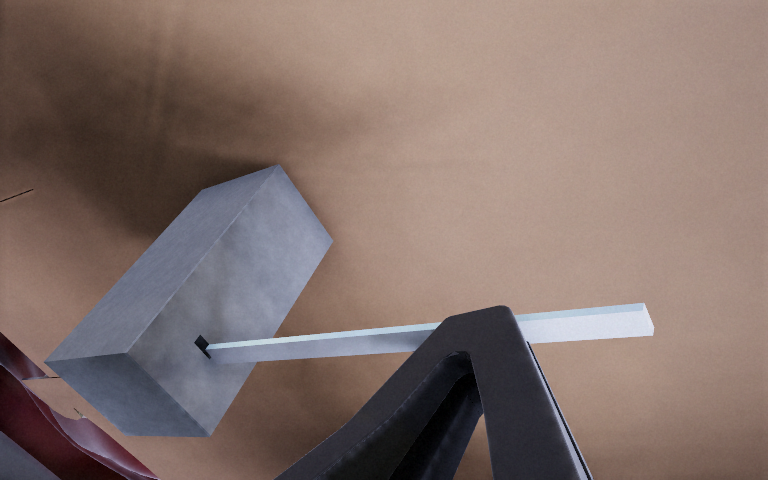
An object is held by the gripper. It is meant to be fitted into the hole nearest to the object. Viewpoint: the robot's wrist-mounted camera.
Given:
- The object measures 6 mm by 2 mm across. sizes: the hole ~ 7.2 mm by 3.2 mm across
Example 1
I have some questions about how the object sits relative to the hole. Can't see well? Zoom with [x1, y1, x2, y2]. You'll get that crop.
[170, 300, 280, 410]
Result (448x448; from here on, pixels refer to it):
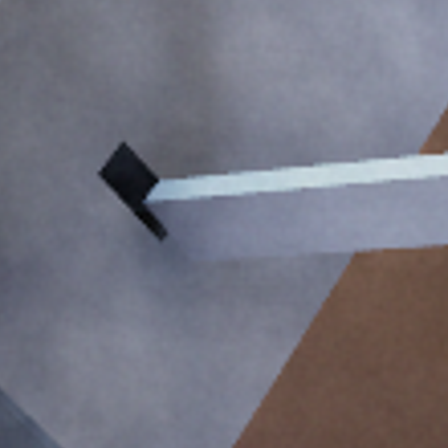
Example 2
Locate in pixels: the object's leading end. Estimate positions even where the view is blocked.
(176, 221)
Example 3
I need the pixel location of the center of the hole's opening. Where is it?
(142, 191)
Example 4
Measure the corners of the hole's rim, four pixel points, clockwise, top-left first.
(123, 140), (185, 208), (161, 243), (97, 174)
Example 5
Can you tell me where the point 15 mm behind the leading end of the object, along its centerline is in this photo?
(317, 210)
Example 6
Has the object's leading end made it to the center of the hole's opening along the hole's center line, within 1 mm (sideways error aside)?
Yes
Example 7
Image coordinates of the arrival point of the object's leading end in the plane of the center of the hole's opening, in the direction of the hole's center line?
(174, 221)
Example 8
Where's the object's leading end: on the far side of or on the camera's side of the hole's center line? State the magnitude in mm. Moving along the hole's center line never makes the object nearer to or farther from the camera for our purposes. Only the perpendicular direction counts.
2.6 mm to the far side
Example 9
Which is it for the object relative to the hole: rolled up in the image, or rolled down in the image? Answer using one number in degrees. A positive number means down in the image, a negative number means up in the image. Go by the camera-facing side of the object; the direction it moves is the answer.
-3
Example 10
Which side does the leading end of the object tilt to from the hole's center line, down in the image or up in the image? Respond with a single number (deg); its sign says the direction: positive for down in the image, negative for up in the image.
-1
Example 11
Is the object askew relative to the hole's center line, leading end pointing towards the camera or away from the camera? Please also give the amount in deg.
1° away
